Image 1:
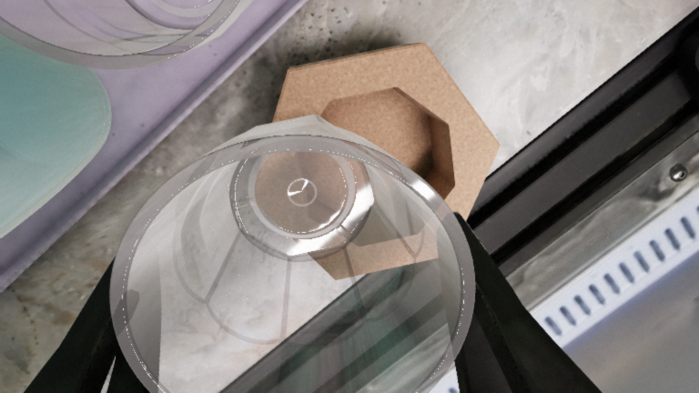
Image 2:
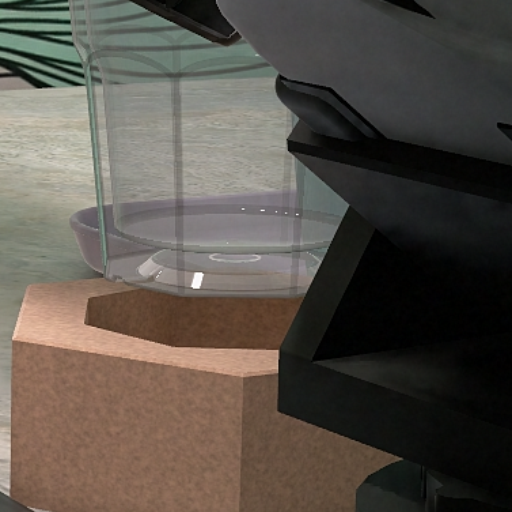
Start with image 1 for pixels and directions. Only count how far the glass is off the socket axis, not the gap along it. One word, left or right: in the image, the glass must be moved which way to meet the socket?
right
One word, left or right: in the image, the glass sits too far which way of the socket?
left
